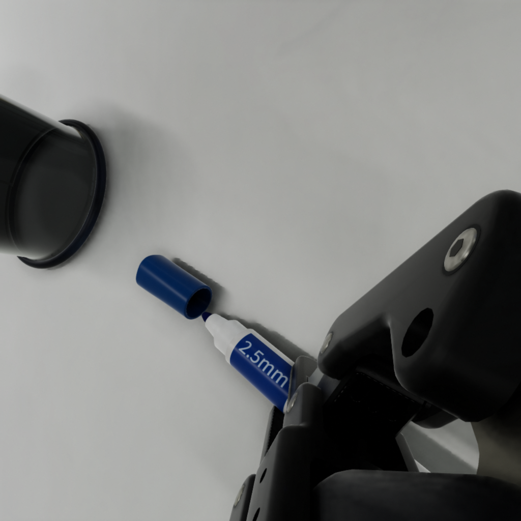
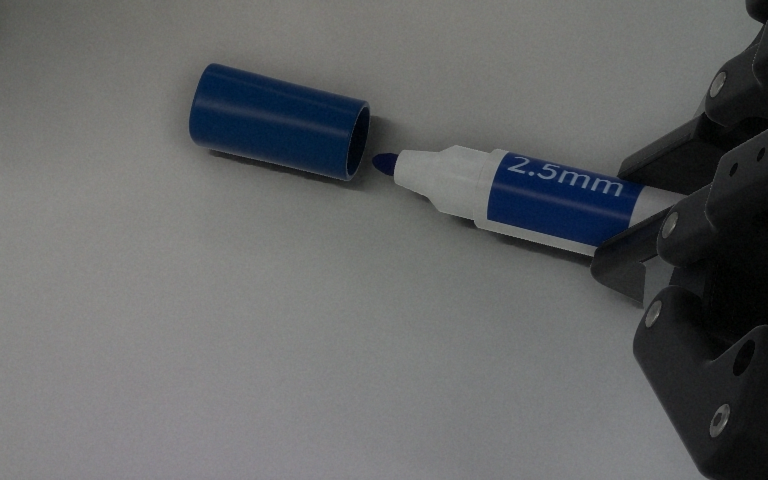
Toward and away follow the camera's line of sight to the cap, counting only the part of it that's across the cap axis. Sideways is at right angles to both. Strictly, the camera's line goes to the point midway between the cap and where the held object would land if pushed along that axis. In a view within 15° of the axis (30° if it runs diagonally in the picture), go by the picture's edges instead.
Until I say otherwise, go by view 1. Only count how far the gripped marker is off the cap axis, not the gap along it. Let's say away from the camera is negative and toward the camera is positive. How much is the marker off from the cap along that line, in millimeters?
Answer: -1.4 mm
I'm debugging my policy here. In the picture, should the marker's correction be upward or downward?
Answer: Upward
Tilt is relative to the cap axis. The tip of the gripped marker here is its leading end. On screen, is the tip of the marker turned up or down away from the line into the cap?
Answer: up
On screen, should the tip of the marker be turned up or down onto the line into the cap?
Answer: down
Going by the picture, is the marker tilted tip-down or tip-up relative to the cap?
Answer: tip-up
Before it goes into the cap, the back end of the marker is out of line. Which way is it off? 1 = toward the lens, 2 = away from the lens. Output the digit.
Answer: 1
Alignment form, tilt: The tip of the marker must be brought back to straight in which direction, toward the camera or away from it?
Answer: The tip must be brought back 5° toward the camera.
